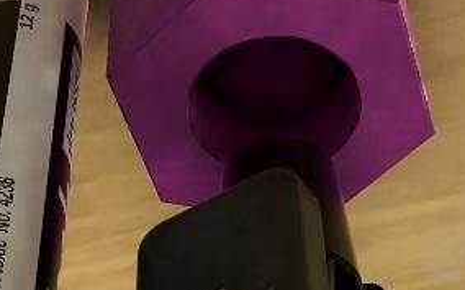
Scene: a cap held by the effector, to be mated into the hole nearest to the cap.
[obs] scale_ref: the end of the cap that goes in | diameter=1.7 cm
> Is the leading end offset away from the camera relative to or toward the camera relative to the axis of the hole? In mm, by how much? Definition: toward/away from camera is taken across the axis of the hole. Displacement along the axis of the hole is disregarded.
away, 7.8 mm
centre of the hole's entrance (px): [274, 108]
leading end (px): [280, 179]
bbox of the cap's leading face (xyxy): [221, 134, 338, 223]
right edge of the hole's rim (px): [362, 100]
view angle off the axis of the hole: 37.4°
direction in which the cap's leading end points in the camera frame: [-0.03, -0.64, 0.77]
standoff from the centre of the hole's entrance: 5.2 mm
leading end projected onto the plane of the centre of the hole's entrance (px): [277, 154]
